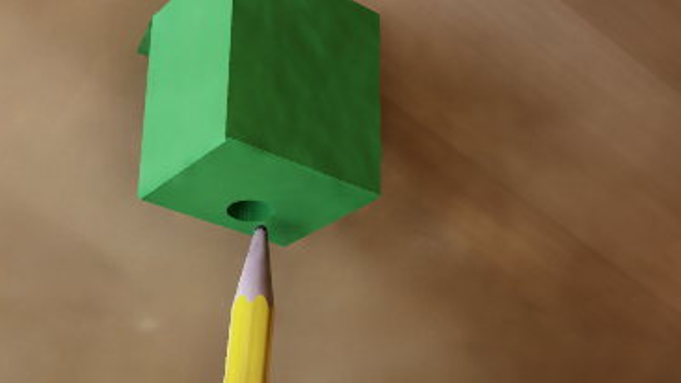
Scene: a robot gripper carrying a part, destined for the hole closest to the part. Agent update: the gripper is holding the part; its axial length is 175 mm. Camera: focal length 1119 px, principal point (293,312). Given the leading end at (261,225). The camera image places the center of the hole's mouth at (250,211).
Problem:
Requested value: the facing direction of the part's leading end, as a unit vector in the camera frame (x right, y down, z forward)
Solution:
[0.08, -0.86, 0.50]

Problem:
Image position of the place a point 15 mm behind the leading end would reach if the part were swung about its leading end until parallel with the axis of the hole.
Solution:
(258,307)

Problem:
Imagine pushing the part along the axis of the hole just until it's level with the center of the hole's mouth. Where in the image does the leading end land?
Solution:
(262,216)

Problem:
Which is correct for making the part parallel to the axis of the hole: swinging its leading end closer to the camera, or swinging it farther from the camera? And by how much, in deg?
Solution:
9.2° closer

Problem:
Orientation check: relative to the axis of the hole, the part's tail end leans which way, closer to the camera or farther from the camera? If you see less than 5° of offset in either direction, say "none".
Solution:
Closer

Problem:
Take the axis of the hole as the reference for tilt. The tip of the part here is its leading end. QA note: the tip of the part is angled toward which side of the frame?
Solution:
Right

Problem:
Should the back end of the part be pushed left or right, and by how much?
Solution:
Right, 3.7°

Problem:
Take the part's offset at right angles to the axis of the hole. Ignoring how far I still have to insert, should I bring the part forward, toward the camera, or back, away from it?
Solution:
I should bring it forward.

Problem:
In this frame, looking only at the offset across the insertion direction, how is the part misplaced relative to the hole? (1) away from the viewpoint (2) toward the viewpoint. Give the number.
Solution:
1
